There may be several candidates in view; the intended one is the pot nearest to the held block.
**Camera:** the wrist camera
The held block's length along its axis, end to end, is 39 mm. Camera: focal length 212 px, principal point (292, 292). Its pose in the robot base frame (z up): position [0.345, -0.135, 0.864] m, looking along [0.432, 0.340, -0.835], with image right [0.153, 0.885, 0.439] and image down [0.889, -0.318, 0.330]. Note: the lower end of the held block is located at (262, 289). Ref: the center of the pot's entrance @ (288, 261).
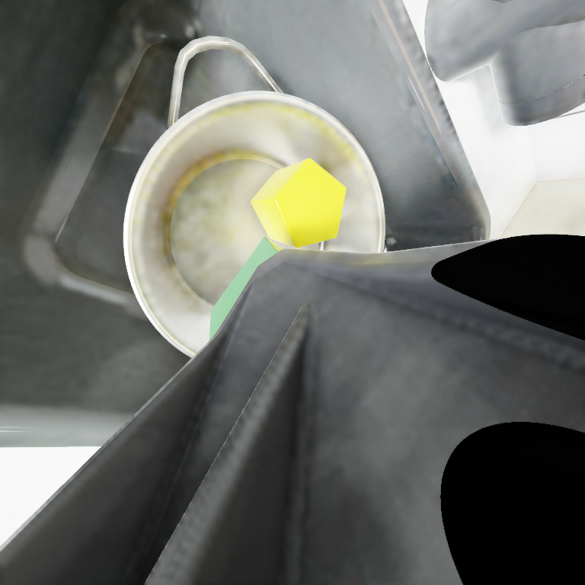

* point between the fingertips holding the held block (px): (302, 284)
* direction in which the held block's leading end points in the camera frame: [-0.31, -0.42, 0.85]
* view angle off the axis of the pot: 28°
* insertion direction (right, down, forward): [-0.44, -0.33, 0.84]
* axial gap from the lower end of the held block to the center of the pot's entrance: 4 mm
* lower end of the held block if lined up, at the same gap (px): (292, 263)
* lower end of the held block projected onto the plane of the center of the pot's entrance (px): (259, 286)
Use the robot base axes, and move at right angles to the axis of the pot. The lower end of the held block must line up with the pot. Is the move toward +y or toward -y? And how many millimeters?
+y, 16 mm
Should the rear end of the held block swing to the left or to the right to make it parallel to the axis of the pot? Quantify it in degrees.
right, 8°
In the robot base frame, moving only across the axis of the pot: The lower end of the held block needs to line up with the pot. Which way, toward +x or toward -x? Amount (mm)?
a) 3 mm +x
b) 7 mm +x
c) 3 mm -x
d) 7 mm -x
d
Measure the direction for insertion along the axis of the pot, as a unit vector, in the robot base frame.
[0.00, 0.00, -1.00]
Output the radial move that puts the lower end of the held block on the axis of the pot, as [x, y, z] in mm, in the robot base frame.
[-7.4, 16.2, 0.0]
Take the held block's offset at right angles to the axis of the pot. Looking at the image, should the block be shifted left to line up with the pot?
No
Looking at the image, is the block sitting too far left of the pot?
Yes
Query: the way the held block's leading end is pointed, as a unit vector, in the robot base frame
[-0.06, 0.15, -0.99]
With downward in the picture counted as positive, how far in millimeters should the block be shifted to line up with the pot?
-10 mm
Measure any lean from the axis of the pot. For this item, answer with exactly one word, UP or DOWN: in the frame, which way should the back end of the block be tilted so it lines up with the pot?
UP
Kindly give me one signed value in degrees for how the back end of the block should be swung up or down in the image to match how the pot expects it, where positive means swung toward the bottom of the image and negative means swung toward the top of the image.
-5°
